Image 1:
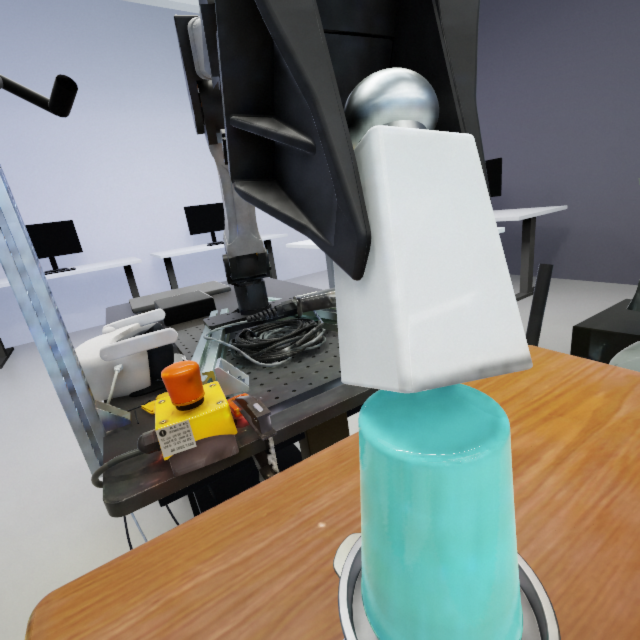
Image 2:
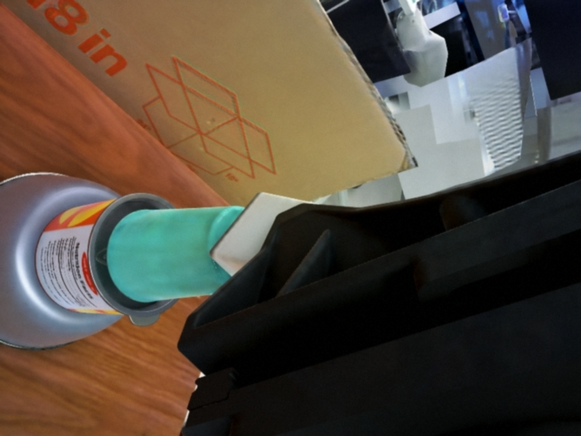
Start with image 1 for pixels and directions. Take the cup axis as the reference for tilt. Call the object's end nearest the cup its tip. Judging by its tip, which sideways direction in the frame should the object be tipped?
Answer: Left

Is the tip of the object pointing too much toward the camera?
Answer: Yes
